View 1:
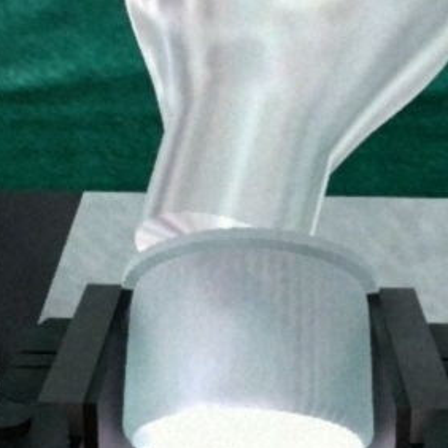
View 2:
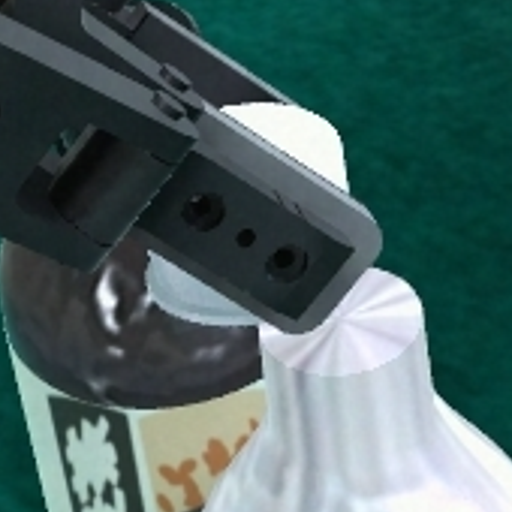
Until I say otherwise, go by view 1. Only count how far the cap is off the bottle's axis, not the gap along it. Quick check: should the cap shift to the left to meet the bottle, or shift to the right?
It should shift to the left.
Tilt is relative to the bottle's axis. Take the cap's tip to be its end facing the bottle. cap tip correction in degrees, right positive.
12
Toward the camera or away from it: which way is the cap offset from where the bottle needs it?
Toward
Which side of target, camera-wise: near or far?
Near.
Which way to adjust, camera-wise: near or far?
Far.
